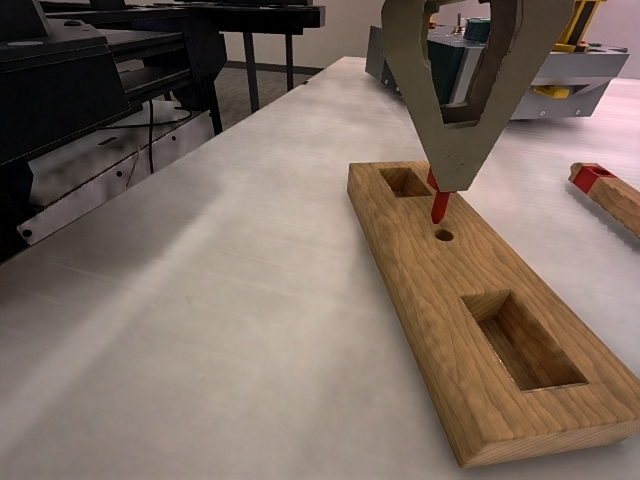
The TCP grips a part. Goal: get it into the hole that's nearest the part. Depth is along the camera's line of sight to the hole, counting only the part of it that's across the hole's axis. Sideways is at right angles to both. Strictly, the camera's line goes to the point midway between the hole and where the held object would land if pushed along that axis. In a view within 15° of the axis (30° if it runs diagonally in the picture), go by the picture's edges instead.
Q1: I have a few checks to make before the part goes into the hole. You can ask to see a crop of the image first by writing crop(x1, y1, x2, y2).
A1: crop(390, 160, 490, 260)
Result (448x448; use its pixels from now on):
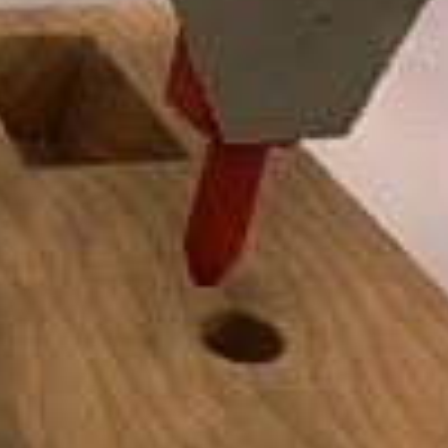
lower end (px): (203, 283)
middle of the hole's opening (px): (238, 336)
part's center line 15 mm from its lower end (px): (232, 172)
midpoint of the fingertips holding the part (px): (265, 85)
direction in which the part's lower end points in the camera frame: [-0.01, 0.83, 0.55]
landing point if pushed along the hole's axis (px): (195, 308)
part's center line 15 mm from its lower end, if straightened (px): (238, 178)
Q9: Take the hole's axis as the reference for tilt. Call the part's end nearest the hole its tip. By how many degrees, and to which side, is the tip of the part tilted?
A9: 3° to the right
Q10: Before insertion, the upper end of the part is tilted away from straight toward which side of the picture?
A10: Left
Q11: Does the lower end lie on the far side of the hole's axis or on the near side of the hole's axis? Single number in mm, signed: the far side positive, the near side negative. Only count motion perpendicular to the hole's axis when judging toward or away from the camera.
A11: 3.2
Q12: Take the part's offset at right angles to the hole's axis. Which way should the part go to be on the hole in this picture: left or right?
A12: right
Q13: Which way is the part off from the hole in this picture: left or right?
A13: left
